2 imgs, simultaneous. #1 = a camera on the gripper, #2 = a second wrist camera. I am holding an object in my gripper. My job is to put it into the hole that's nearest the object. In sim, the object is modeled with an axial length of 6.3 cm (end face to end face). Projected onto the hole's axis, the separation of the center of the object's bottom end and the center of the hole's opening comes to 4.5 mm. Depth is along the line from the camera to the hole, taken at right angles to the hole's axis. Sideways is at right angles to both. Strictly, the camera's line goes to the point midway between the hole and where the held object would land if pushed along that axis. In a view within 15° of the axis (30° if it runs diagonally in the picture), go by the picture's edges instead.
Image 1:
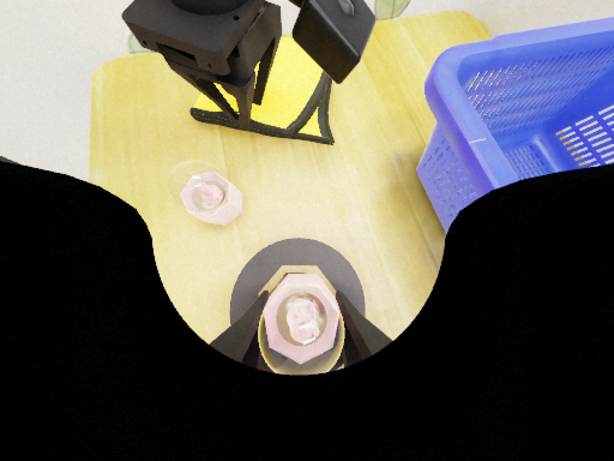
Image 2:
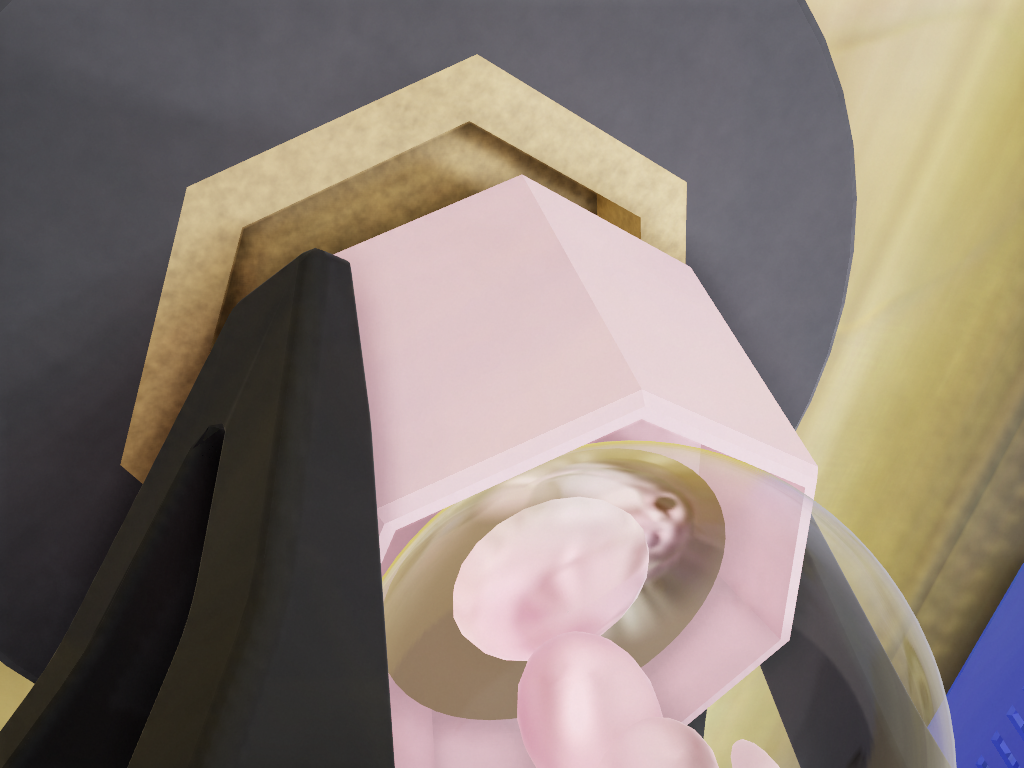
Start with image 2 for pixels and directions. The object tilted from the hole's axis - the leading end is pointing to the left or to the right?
right
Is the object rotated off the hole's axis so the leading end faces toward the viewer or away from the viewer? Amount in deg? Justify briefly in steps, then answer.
If it were straight, the object would be seen about 38° from end-on
It's seen about 41° from end-on
Its tail end leans 41 - 38 = 3° away from the viewer, so its leading end points toward the viewer
Answer: toward, 3°
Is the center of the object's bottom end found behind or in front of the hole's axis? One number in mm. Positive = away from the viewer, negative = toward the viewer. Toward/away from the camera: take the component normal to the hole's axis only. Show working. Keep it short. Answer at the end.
Leading end at (475, 403), hole at (439, 371)
Gap along the axis ≈ 4.5 mm
Pushed straight in, it lands at (459, 381)
Its miss has a component of 19.8 px away from the viewer
Scale that way ≈ 7.77 px/mm
Offset = 19.8 / 7.77 = 2.5 mm
Answer: 2.5
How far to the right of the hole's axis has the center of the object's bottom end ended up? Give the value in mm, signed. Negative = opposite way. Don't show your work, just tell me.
1.0
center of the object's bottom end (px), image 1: (302, 305)
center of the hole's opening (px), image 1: (298, 304)
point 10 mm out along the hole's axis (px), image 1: (298, 305)
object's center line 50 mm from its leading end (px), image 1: (302, 332)
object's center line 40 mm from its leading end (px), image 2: (640, 716)
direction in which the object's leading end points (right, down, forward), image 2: [-0.33, -0.57, 0.76]
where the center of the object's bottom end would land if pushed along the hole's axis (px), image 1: (302, 304)
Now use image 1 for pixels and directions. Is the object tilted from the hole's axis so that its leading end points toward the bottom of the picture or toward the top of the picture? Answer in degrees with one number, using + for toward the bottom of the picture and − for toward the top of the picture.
-6
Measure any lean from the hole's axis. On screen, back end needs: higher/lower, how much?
Higher, 6°
